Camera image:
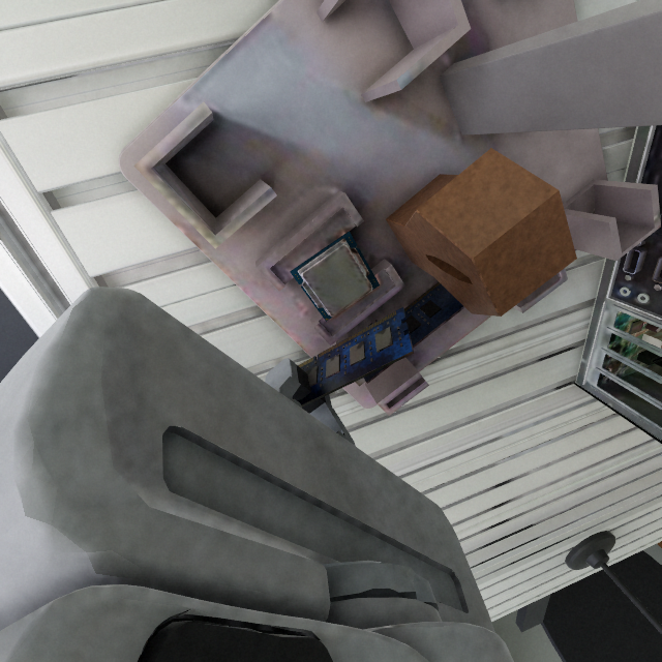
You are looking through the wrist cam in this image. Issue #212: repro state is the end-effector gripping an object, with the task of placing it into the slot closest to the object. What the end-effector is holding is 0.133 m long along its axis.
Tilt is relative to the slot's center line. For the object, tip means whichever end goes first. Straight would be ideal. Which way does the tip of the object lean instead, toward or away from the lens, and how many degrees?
Toward the lens, 20°
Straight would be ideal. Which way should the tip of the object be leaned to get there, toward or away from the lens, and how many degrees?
Away from the lens, 20°
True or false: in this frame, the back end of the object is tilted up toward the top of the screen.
True
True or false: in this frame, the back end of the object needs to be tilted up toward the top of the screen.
False
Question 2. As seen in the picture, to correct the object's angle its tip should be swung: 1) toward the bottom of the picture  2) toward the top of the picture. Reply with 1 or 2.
2
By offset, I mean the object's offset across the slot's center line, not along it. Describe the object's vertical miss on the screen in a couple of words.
Too far down
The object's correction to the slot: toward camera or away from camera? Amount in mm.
Away from camera, 3.9 mm.
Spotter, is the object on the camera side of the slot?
Yes
